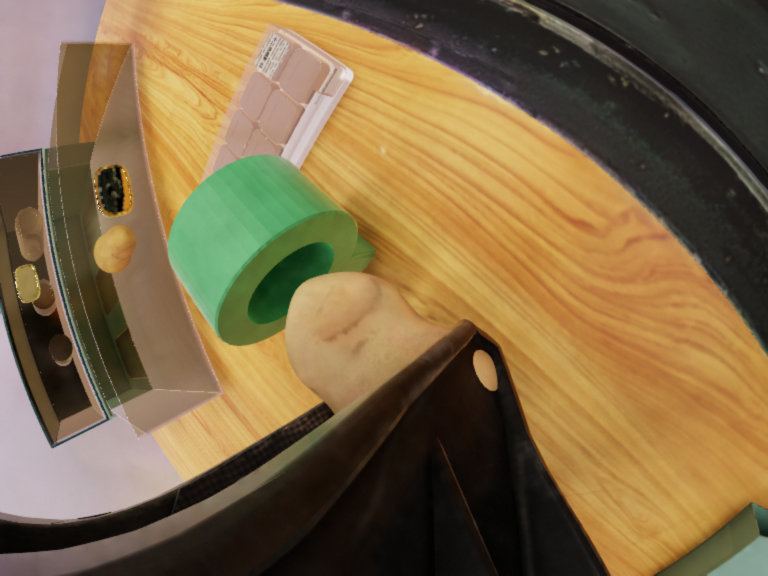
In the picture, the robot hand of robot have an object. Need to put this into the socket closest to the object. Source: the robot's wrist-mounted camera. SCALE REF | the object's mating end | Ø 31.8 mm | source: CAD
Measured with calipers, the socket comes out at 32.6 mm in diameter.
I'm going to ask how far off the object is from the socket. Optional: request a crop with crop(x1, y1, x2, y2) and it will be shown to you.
crop(90, 110, 420, 440)
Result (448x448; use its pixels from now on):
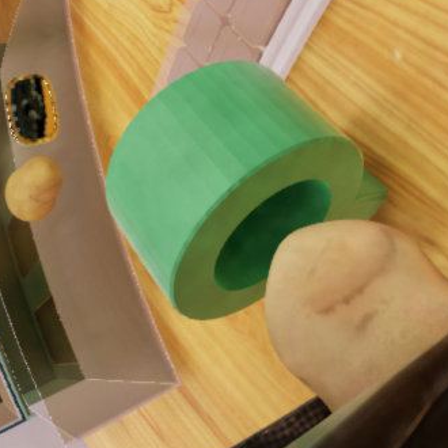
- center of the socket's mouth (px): [275, 237]
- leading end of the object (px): [287, 240]
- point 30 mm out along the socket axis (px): [369, 338]
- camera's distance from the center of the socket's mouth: 10.3 cm
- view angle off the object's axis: 67°
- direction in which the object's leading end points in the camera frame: [-0.71, -0.67, 0.22]
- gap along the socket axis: 8 mm
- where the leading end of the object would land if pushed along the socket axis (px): [262, 212]
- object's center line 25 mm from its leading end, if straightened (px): [379, 337]
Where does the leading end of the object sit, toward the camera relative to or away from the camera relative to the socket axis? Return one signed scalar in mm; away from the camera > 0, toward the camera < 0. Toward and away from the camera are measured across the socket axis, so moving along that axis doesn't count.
-13
